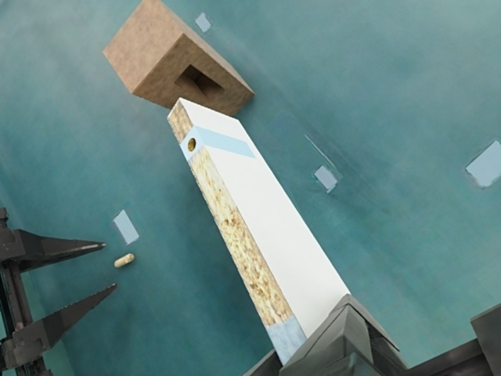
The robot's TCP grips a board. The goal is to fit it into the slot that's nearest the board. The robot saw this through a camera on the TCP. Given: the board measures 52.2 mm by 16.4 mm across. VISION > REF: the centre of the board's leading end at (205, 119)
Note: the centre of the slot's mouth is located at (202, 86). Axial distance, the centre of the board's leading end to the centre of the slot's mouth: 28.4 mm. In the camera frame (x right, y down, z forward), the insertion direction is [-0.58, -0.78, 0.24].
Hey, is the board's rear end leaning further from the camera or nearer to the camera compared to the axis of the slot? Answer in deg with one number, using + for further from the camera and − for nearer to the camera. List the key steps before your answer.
If it were straight, the board would be seen about 61° from end-on
It's seen about 45° from end-on
Its rear end leans 61 - 45 = 16° nearer to the camera, so its leading end points further from the camera
Answer: -16
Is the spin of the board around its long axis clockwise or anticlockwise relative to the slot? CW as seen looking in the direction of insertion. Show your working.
Across its leading end, its midline runs from (199, 127) to (211, 110)
Matched to the slot, that would run from (197, 127) to (213, 111)
So it's rolled about 12° anticlockwise
Answer: anticlockwise
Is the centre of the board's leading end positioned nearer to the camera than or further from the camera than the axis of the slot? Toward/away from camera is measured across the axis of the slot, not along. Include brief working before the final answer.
Leading end at (205, 119), slot at (202, 86)
Gap along the axis ≈ 28.4 mm
Pushed straight in, it lands at (184, 90)
Its miss has a component of 8.4 px nearer to the camera
Scale that way ≈ 0.83 px/mm
Offset = 8.4 / 0.83 = 10.1 mm
Answer: nearer
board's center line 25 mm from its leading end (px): (219, 143)
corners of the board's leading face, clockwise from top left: (179, 97), (238, 120), (225, 136), (167, 117)
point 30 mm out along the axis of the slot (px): (224, 115)
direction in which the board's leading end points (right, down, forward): [-0.44, -0.75, 0.49]
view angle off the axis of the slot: 56°
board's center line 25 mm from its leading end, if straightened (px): (225, 145)
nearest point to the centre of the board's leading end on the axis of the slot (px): (223, 114)
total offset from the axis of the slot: 15.9 mm
